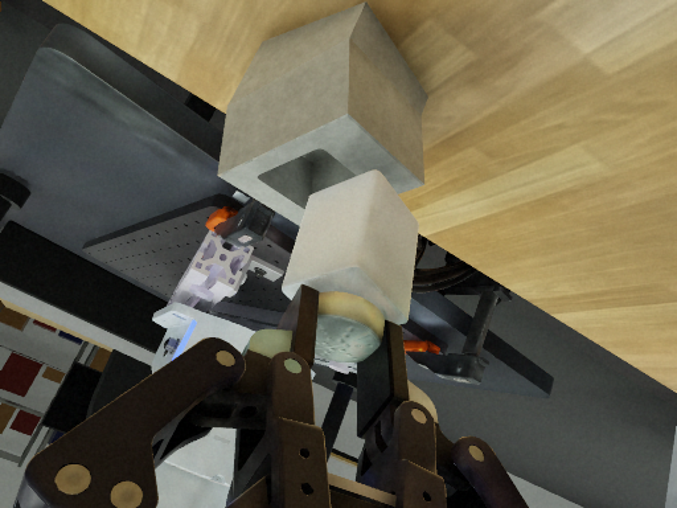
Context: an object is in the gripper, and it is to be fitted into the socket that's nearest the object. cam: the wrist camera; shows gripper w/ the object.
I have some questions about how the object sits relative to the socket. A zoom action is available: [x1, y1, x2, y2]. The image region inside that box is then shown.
[240, 0, 600, 360]
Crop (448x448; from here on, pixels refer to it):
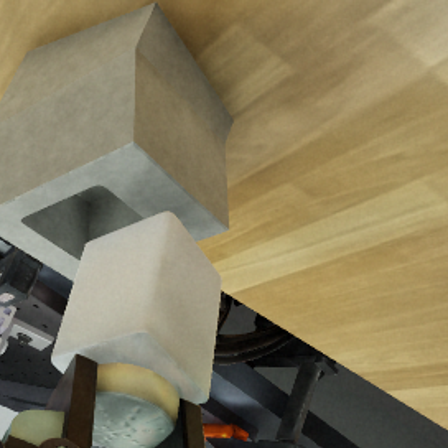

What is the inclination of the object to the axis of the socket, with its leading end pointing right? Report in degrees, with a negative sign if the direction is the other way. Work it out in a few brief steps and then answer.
Leading end at [154, 260]
50 mm back along its center line: [129, 379]
If it were straight, that would be at [154, 400]
The difference has a component of 25.9 px left
At about 3.33 px/mm, that's 25.9 / 3.33 = 7.8 mm
Its rear end leans asin(7.8 / 50) = 9° that way, so its leading end points right
Final answer: 9

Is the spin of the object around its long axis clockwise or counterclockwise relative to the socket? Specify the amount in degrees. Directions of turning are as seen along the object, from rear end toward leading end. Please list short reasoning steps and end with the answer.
Across its leading end, its midline runs from [112, 274] to [199, 243]
Matched to the socket, that would run from [113, 275] to [199, 243]
So it's rolled about 1° clockwise
Final answer: Clockwise, 1°

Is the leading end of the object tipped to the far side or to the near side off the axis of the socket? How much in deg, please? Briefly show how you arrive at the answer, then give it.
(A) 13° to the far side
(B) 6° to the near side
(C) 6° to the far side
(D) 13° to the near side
If it were straight, the object would be seen about 59° from end-on
It's seen about 46° from end-on
Its rear end leans 59 - 46 = 13° to the near side, so its leading end points to the far side
Final answer: A

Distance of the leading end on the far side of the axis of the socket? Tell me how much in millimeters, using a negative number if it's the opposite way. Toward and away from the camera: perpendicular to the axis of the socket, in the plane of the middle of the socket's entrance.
-8.8

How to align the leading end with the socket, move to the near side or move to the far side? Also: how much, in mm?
Far side, 8.8 mm

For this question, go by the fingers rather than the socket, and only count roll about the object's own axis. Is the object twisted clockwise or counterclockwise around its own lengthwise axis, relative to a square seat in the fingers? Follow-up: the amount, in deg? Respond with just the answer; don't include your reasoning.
Clockwise, 30°

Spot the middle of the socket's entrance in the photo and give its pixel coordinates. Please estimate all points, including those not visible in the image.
[92, 227]

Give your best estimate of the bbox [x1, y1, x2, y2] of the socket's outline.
[17, 182, 165, 264]

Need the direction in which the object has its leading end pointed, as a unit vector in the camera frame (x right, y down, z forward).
[0.18, -0.75, 0.63]

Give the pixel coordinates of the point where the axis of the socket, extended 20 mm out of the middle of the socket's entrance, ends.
[89, 276]

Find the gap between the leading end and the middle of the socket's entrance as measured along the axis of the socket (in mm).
17.9 mm

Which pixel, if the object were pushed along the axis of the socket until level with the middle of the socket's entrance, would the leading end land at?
[154, 215]

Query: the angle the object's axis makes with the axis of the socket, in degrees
17°
